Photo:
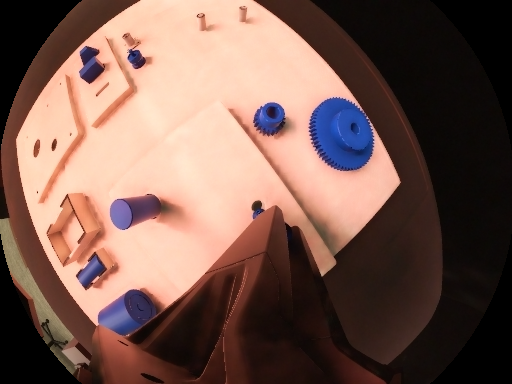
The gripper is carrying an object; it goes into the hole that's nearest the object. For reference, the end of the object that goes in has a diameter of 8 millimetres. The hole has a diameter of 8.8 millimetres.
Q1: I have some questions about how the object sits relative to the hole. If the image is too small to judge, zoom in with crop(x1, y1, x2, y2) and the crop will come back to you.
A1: crop(210, 160, 310, 260)
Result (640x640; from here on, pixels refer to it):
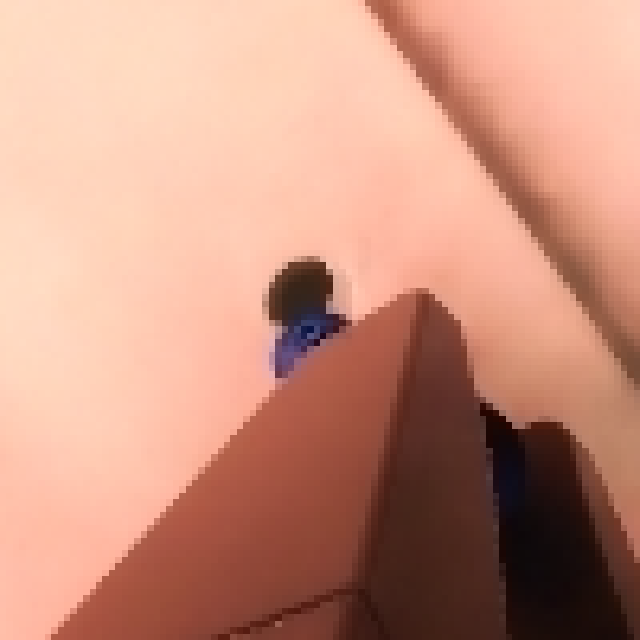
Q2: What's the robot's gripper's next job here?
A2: Swing the object's back end 10° left and 10° up in the image, pivoting on its leading end. Shift the object 1.6 mm right and 2.5 mm up in the image. Then slide it straight in.
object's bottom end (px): (315, 351)
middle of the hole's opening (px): (311, 303)
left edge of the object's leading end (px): (270, 355)
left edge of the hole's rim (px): (266, 303)
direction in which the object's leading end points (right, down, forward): [-0.29, -0.21, 0.93]
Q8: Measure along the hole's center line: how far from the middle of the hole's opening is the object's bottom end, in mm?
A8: Unclear from nearly end-on: roughly 4 to 17 mm. A side view would help.
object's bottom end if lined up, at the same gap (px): (333, 323)
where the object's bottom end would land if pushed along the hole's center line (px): (295, 328)
